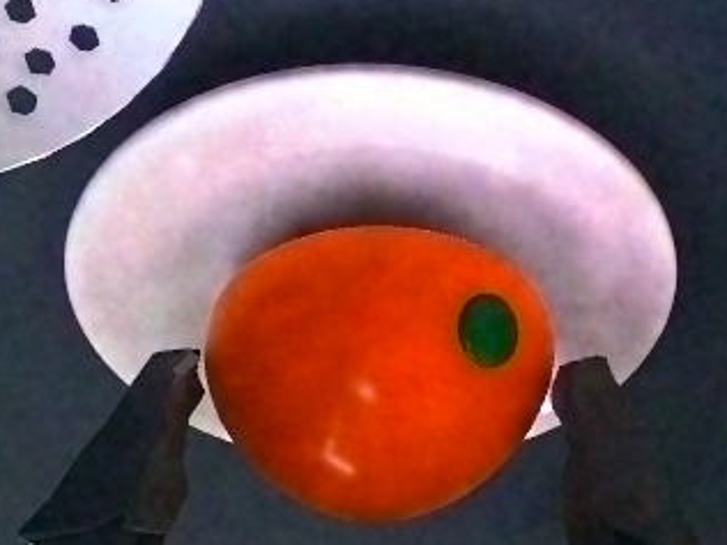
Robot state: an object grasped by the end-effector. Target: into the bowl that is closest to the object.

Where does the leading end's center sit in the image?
[383, 346]
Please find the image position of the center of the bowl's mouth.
[380, 319]
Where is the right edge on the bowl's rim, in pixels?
[641, 324]
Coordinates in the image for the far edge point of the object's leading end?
[379, 440]
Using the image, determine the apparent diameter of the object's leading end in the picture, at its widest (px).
347 px
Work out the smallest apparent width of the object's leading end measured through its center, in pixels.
216 px
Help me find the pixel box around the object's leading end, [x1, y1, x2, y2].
[206, 223, 553, 440]
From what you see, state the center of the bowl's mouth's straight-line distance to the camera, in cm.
14.5 cm
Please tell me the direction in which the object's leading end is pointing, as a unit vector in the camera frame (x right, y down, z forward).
[-0.05, -0.65, 0.76]
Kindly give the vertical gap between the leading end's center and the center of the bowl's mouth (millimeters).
2.9 mm
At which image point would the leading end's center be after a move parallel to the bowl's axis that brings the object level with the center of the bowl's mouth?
[384, 332]
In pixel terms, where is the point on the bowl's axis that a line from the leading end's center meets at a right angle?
[379, 333]
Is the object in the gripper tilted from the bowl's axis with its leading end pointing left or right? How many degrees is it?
Right, 0.4 degrees
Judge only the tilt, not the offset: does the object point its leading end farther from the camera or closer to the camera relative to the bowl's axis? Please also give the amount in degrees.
Farther, 1.4 degrees
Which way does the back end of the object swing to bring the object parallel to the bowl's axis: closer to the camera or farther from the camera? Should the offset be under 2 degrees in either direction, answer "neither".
neither
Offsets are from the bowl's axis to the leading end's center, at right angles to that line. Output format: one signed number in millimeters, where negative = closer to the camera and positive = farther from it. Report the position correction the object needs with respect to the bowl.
-3.6
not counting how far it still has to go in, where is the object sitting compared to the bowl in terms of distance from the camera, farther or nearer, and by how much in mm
farther, 3.6 mm
